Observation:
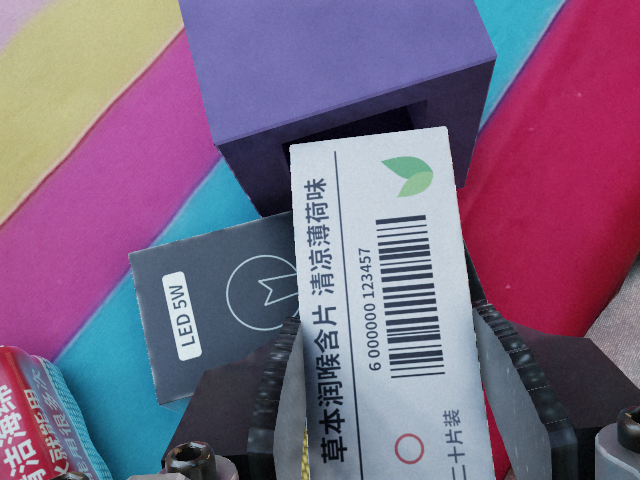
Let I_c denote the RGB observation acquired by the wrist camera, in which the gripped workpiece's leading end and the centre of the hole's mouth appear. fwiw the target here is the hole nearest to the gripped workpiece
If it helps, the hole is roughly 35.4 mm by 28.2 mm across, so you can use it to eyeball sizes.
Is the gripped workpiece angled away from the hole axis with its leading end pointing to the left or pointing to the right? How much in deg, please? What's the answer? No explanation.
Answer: Right, 11.7°
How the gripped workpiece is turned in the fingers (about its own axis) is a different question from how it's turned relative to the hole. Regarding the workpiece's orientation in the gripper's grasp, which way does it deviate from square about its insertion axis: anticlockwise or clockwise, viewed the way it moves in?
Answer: Anticlockwise
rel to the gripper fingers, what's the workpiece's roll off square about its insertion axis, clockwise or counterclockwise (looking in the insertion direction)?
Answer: counterclockwise
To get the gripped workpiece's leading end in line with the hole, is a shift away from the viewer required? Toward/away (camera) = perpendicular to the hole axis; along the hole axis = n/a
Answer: Yes
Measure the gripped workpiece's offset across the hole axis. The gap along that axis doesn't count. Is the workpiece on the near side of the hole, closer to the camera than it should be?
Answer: Yes
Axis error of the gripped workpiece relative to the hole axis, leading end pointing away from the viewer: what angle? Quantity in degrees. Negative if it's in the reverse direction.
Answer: 0.0
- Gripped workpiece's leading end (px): (369, 158)
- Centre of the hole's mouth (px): (355, 149)
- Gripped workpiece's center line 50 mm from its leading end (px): (392, 380)
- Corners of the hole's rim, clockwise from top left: (274, 145), (428, 98), (423, 152), (294, 192)
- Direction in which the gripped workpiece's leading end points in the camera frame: [-0.07, -0.95, 0.29]
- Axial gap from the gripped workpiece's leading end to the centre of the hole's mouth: 6.0 mm
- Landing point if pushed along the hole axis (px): (362, 135)
